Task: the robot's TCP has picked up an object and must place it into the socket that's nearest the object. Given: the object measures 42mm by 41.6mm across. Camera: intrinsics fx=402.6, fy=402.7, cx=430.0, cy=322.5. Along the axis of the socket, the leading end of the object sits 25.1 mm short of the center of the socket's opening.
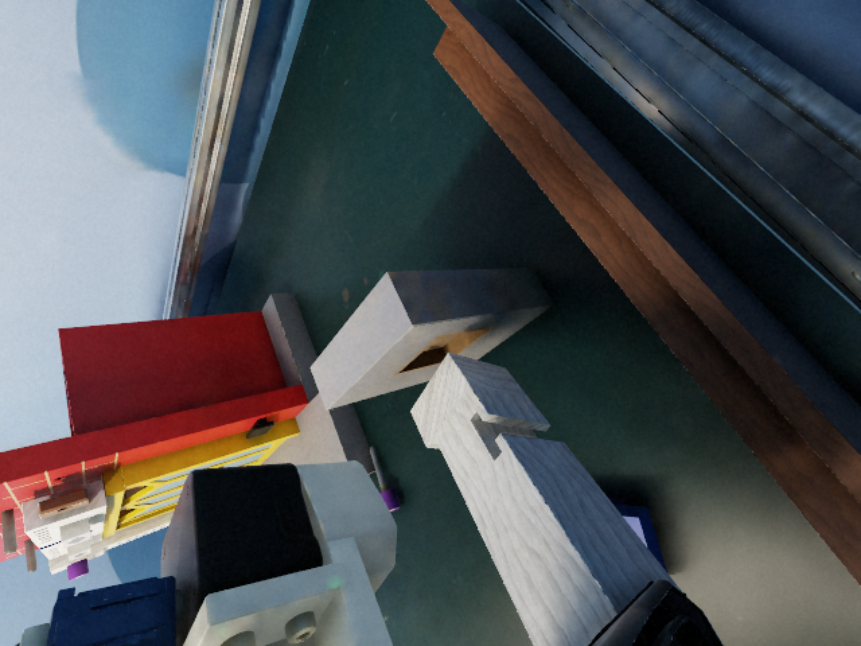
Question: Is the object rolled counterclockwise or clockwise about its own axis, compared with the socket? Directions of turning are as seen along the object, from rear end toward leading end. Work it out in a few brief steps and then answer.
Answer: Across its leading end, its midline runs from (440, 416) to (478, 360)
Matched to the socket, that would run from (444, 416) to (474, 359)
So it's rolled about 8° clockwise
So: Clockwise
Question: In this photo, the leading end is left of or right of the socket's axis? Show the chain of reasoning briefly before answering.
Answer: Leading end at (458, 389), socket at (444, 350)
Gap along the axis ≈ 25.1 mm
Pushed straight in, it lands at (439, 349)
Its miss has a component of 4.4 px left
Scale that way ≈ 1.71 px/mm
Offset = 4.4 / 1.71 = 2.6 mm
So: Left
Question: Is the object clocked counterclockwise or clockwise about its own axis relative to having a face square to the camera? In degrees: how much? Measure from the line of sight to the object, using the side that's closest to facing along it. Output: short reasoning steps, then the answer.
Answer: Across its leading end, its midline runs from (440, 416) to (478, 360)
Square to the camera, that would run from (426, 408) to (490, 369)
So it's rolled about 34° counterclockwise
So: Counterclockwise, 34°
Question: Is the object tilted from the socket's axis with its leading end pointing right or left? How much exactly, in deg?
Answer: Left, 4°
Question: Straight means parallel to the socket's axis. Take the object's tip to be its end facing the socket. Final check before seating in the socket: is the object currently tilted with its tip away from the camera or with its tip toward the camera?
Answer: It is tilted with its tip 32° away from the camera.
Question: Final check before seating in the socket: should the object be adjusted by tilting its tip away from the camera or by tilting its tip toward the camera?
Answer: It should be adjusted by tilting its tip 32° toward the camera.
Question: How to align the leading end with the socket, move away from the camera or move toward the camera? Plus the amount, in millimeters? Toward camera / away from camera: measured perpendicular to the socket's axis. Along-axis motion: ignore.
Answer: Hard to tell from this view: probably between 3.0 mm away and 18.0 mm away. A closer look or another angle would help.
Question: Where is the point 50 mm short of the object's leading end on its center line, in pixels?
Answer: (502, 460)
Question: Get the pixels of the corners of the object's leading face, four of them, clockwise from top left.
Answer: (448, 351), (505, 367), (467, 420), (409, 411)
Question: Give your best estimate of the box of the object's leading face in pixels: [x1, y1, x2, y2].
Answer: [409, 351, 505, 420]
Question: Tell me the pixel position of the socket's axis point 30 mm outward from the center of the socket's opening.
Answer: (467, 396)
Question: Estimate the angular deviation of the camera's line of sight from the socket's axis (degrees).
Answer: 76°
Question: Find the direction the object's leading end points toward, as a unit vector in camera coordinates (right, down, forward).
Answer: [-0.35, -0.54, 0.77]
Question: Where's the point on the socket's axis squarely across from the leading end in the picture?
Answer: (463, 388)
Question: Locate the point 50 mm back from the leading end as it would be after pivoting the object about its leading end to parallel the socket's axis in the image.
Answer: (501, 476)
